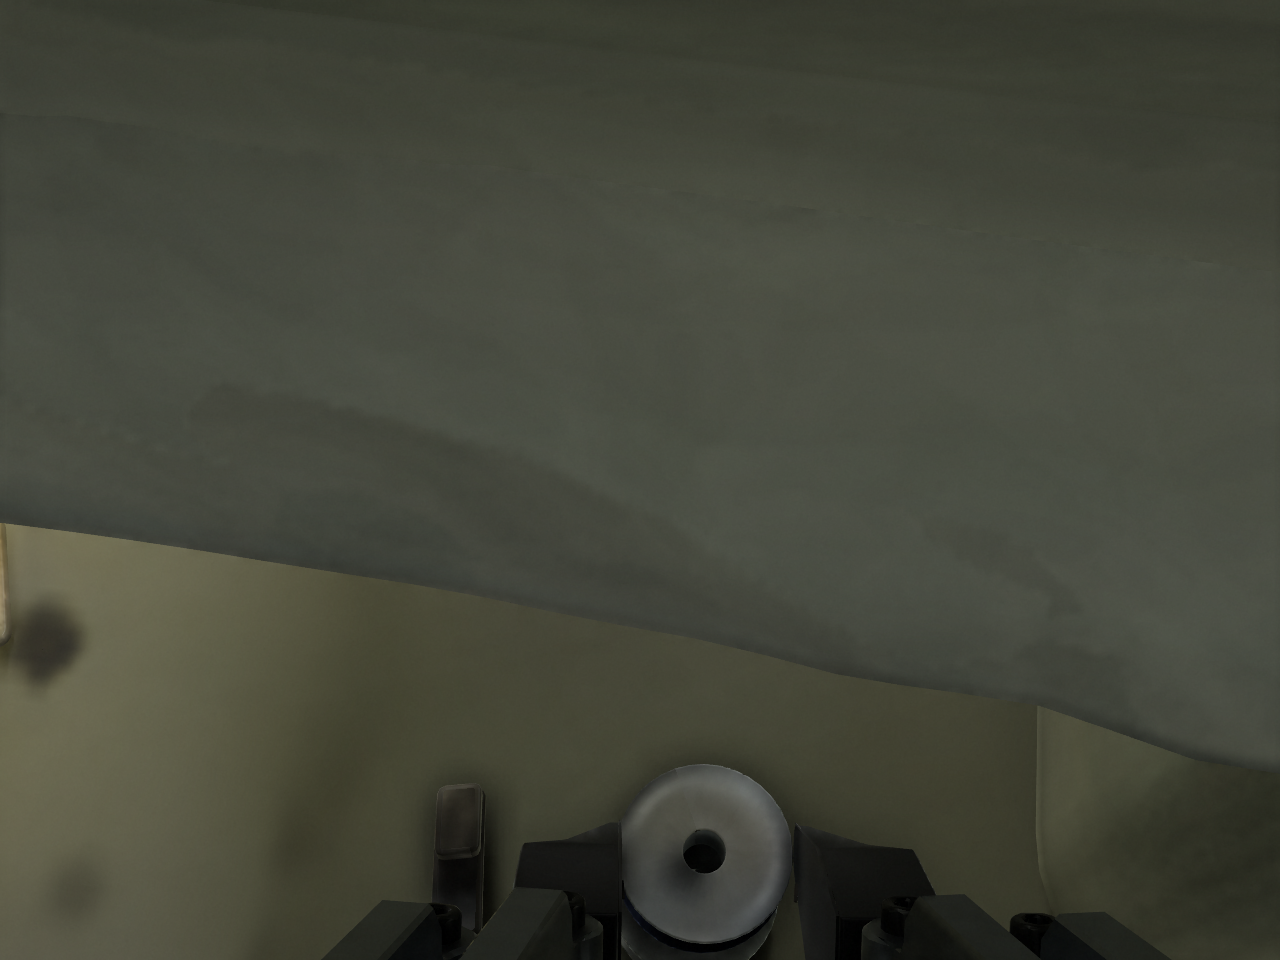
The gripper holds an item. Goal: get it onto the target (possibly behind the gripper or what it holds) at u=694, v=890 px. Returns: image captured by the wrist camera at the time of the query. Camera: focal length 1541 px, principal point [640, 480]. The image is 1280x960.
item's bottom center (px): [701, 865]
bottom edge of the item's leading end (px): [702, 953]
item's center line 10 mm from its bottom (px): [704, 852]
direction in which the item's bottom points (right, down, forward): [-0.01, 0.42, 0.91]
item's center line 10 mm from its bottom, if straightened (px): [705, 854]
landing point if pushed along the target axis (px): [700, 867]
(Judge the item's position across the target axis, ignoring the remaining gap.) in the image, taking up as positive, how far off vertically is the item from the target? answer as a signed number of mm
+3 mm
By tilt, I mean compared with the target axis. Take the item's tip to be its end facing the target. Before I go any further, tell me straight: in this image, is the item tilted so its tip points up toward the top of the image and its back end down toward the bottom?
No
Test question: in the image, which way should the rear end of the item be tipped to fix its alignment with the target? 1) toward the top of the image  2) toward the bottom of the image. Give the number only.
2
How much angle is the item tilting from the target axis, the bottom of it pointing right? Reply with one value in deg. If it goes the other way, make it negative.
1
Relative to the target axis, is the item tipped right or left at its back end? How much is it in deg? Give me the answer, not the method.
left, 1 degree
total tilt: 2 degrees
